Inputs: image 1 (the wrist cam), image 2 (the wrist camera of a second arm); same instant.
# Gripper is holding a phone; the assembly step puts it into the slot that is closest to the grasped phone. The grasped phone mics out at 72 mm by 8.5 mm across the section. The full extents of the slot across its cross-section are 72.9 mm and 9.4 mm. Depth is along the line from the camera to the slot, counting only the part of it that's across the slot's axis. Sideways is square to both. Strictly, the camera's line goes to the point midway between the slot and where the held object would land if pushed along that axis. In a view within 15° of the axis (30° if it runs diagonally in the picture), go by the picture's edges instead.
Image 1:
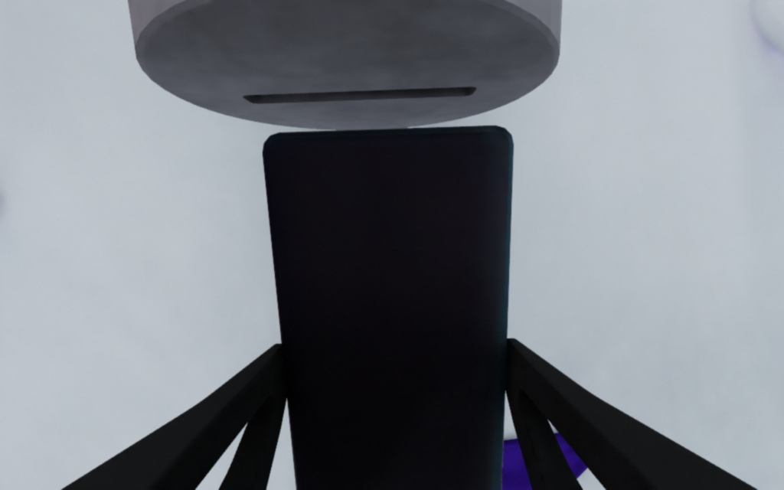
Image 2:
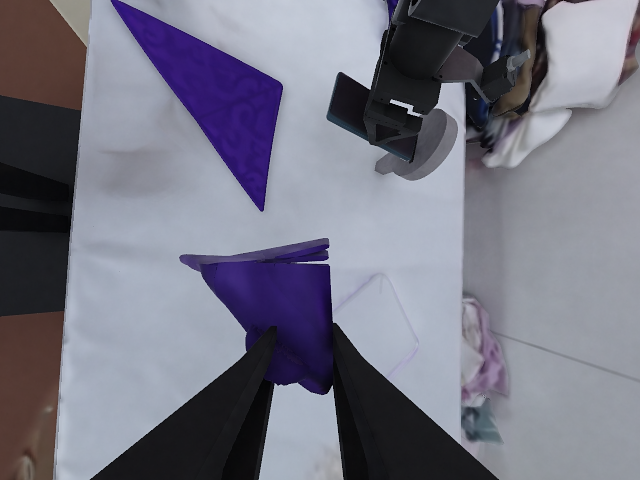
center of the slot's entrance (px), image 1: (360,95)
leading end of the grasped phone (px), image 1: (387,130)
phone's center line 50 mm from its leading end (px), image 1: (392,295)
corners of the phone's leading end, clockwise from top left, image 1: (264,131), (509,123), (500,128), (275,136)
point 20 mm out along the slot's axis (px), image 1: (363,160)
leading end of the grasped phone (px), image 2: (413,141)
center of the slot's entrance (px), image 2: (414,143)
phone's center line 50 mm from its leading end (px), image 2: (390,128)
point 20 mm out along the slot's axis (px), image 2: (406,138)
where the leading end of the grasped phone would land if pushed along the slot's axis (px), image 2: (419,145)
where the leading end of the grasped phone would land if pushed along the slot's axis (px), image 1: (385,82)

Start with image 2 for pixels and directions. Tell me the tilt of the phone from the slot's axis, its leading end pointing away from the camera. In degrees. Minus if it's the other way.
-1

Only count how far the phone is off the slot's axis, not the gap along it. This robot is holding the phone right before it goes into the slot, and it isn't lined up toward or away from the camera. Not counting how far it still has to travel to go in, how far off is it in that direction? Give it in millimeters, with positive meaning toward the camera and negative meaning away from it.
+14.2 mm

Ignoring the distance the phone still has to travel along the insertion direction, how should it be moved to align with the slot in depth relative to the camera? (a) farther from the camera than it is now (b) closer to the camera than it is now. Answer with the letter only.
a

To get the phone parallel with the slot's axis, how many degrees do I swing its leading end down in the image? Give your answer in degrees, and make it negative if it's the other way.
1

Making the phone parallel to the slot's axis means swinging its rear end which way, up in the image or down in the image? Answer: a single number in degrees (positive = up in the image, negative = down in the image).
1

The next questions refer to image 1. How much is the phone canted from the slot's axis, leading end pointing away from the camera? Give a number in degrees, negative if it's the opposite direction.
-1
